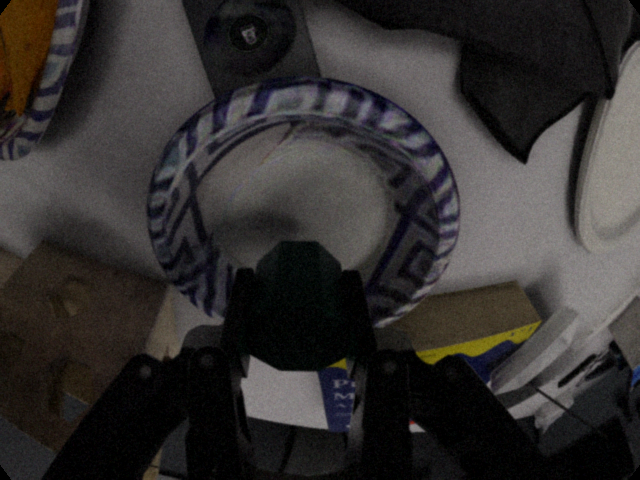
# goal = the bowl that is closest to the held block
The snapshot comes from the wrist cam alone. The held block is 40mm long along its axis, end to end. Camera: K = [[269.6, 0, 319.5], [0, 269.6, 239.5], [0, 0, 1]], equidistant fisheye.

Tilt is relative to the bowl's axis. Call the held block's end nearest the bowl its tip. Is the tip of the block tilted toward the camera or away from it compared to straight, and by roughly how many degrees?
Away from the camera, 7.5°

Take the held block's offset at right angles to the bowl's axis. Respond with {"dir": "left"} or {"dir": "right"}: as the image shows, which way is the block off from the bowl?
{"dir": "left"}

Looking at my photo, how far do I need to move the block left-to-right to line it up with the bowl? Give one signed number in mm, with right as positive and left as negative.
+1.0 mm

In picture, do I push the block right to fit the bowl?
Yes

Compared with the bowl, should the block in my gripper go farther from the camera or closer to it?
It should go closer to the camera.

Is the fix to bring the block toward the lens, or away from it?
Toward the lens, 5.9 mm.

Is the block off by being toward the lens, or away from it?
Away from the lens, 5.9 mm.
